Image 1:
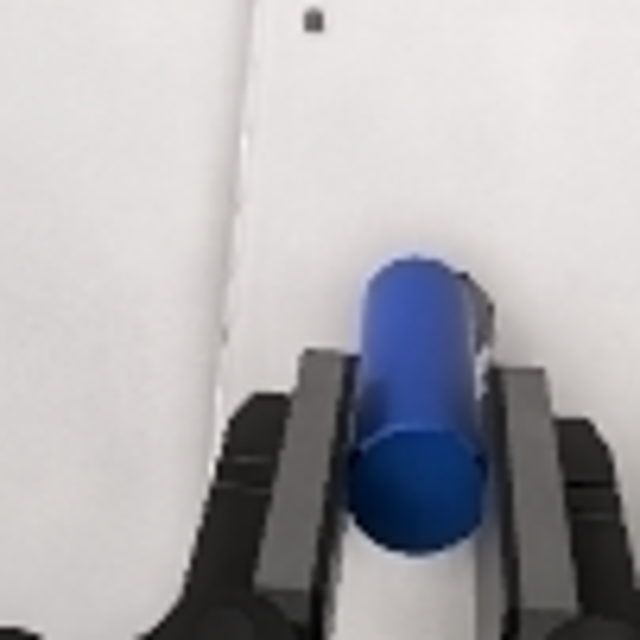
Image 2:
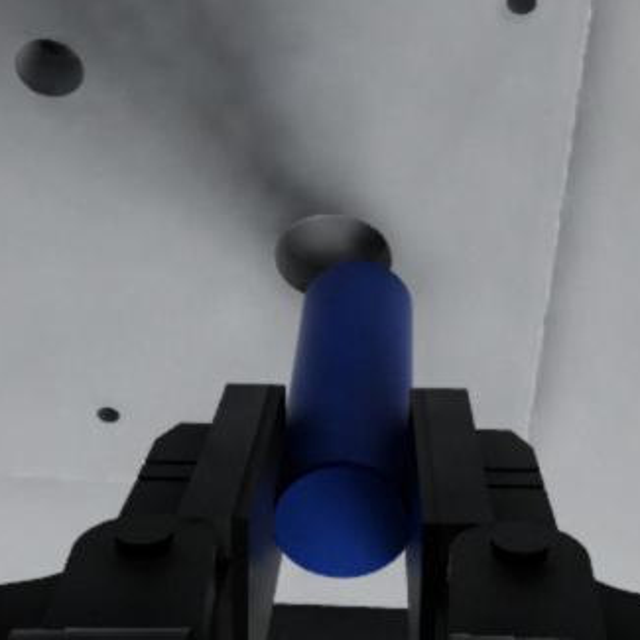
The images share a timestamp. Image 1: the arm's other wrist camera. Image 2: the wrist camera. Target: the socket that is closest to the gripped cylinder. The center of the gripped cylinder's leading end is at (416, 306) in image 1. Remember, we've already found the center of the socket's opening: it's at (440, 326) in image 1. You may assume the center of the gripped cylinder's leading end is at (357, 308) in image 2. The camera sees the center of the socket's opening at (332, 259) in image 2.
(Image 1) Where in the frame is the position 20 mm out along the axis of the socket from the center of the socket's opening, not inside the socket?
(447, 349)
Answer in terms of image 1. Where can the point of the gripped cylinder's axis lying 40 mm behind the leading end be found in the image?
(416, 448)
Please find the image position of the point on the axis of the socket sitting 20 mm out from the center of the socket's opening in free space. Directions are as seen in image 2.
(323, 359)
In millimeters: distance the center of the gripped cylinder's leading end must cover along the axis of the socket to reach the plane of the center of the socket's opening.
6.4 mm
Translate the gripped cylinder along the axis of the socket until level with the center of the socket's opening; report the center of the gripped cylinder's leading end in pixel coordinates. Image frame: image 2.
(360, 277)
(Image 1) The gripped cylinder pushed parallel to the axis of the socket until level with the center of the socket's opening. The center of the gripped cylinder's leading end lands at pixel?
(415, 300)
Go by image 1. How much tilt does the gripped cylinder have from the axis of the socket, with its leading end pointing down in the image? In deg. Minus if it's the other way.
-16
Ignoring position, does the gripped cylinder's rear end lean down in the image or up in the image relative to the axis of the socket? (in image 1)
down
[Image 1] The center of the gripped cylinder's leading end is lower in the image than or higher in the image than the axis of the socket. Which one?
higher
